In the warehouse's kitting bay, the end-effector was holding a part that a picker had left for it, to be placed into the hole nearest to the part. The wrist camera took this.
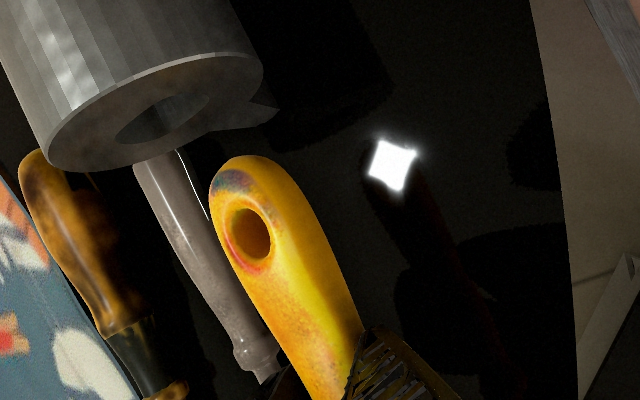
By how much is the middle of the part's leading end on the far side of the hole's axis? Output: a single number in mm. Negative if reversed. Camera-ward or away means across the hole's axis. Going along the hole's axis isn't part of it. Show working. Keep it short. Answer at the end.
Leading end at (231, 158), hole at (162, 119)
Gap along the axis ≈ 14.2 mm
Pushed straight in, it lands at (201, 97)
Its miss has a component of 3.7 px closer to the camera
Scale that way ≈ 1.69 px/mm
Offset = 3.7 / 1.69 = 2.2 mm
Answer: -2.2

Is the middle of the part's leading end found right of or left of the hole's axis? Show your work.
Leading end at (231, 158), hole at (162, 119)
Gap along the axis ≈ 14.2 mm
Pushed straight in, it lands at (201, 97)
Its miss has a component of 44.4 px right
Scale that way ≈ 4.9 px/mm
Offset = 44.4 / 4.9 = 9.1 mm
Answer: right

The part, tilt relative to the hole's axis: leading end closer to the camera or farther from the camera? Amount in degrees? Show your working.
If it were straight, the part would be seen about 77° from end-on
It's seen about 76° from end-on
Its tail end leans 77 - 76 = 1° closer to the camera, so its leading end points farther from the camera
Answer: 1° farther
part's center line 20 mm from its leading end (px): (276, 245)
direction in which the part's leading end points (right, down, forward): [-0.46, -0.88, 0.11]
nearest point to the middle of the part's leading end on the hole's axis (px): (192, 179)
